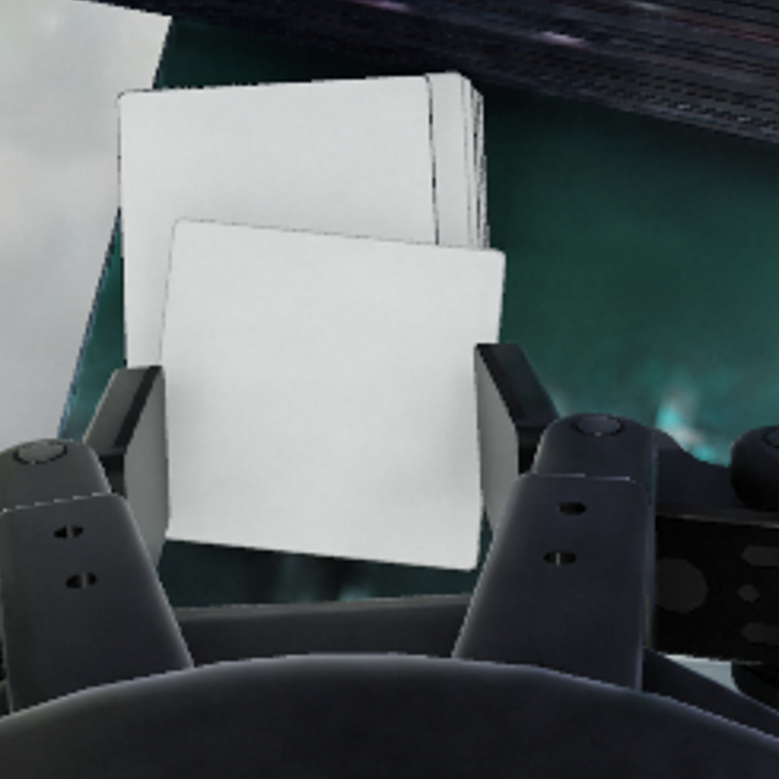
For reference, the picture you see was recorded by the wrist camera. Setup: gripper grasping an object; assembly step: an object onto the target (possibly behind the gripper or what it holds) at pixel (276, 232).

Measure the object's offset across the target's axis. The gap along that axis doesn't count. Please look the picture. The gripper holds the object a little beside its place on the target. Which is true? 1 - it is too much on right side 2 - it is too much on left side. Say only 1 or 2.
1
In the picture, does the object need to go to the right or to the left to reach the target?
It needs to go to the left.
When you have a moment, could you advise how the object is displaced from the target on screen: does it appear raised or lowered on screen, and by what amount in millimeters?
Lowered, 22.5 mm
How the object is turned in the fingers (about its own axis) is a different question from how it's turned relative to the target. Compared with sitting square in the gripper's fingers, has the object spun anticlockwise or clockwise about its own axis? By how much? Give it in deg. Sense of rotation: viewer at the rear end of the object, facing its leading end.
9° clockwise
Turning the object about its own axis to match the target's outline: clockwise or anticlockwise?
Anticlockwise
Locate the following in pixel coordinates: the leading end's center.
(324, 390)
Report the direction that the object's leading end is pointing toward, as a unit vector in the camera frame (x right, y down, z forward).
[0.00, 0.05, 1.00]
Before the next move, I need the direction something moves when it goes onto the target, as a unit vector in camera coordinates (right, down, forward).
[0.13, 0.06, 0.99]
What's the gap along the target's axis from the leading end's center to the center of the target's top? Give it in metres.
Can't tell exactly from nearly end-on: probably 0.0000 to 0.0160 m. A side view would help.
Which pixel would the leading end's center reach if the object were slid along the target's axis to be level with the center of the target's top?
(327, 386)
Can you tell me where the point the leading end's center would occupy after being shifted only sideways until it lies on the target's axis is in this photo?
(271, 233)
